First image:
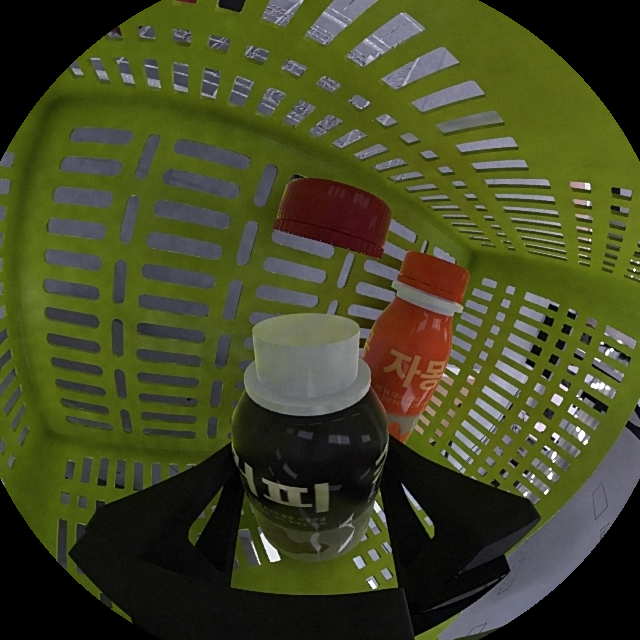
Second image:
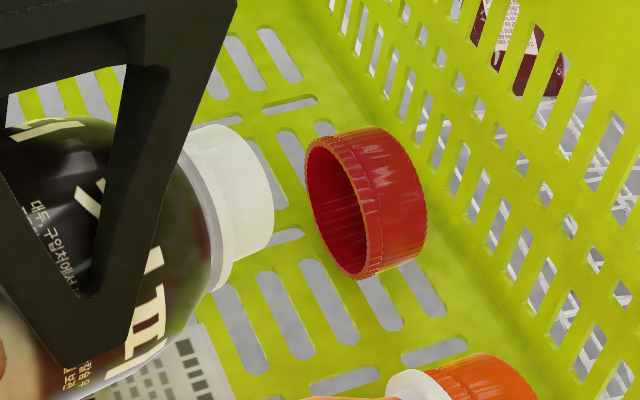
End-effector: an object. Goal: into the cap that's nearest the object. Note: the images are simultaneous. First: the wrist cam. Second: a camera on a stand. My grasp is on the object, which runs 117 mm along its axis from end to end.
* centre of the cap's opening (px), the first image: [327, 243]
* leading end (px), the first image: [305, 326]
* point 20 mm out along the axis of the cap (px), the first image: [312, 296]
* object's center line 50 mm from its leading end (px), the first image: [310, 443]
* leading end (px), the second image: [232, 188]
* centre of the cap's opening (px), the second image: [335, 210]
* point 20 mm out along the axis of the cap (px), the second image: [266, 232]
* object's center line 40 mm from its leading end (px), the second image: [92, 243]
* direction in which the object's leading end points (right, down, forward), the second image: [0.76, -0.32, 0.57]
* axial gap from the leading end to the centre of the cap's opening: 27 mm
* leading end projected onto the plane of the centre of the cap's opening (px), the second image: [327, 160]
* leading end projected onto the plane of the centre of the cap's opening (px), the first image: [328, 242]

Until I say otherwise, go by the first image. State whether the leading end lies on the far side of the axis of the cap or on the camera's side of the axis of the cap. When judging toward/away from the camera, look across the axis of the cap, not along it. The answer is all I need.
camera's side

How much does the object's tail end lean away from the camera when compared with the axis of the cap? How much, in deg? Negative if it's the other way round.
-1.5

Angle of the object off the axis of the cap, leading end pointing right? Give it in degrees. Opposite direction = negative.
-15.9

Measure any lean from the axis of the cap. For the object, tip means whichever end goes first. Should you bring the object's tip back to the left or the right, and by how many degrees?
The right, 15.9°

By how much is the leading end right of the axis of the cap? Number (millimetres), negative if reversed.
1

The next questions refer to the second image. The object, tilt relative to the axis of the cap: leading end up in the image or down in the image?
up

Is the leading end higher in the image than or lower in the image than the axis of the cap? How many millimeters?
higher, 13 mm

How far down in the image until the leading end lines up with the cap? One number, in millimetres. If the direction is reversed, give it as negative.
13
